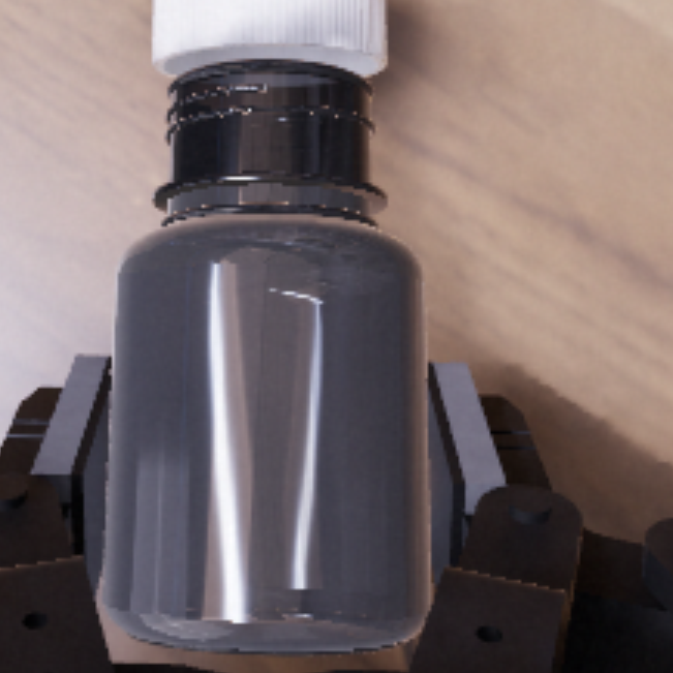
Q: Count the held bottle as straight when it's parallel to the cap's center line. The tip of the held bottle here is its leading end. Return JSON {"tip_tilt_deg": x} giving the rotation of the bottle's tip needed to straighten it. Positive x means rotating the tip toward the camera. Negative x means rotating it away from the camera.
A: {"tip_tilt_deg": 6}
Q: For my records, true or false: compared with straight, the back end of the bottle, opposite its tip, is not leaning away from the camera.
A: True
